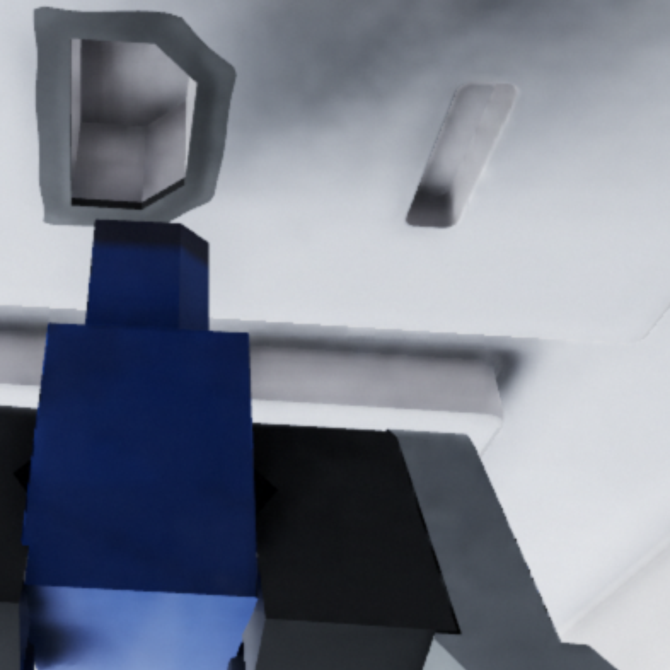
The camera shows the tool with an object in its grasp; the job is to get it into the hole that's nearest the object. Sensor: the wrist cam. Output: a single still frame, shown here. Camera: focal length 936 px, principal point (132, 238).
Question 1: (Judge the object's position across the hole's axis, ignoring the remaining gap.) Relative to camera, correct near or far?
Near
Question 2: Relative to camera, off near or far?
Far
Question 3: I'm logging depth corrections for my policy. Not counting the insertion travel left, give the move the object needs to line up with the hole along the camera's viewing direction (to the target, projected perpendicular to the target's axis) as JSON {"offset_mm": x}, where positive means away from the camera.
{"offset_mm": -4.0}
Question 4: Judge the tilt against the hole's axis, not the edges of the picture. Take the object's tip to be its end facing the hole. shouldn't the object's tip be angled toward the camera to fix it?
no
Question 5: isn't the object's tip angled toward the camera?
yes
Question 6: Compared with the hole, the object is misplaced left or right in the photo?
Right
